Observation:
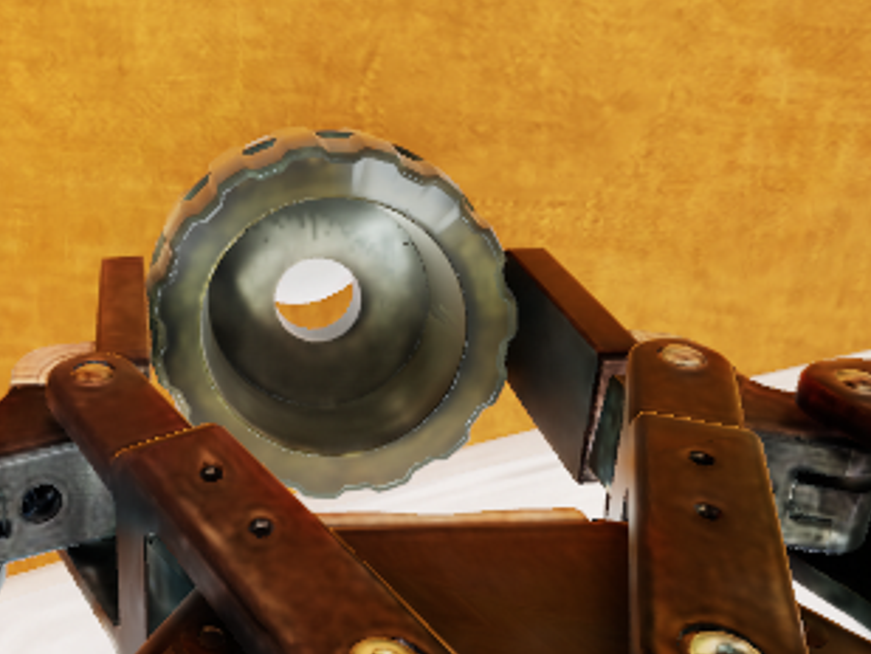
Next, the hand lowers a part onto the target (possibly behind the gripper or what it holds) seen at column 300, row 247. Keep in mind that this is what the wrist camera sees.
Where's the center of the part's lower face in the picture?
[311, 288]
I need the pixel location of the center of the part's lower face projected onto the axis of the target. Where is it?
[306, 270]
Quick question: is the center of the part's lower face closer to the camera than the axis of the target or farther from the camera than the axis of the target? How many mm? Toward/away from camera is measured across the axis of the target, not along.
4 mm farther
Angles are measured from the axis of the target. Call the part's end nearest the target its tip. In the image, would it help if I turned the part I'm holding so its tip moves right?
Yes
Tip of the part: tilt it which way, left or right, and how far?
3° to the right
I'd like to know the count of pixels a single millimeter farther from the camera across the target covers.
4.7
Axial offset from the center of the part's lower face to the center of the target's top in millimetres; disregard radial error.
12 mm
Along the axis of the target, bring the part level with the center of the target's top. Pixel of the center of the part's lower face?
[305, 264]
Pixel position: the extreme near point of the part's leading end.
[268, 131]
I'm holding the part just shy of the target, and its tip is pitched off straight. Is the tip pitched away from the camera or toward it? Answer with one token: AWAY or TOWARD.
AWAY
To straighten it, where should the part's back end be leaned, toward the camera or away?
It should be leaned away from the camera.
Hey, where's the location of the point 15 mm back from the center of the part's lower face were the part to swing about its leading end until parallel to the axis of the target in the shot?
[321, 322]
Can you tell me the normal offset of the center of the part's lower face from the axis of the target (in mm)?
4
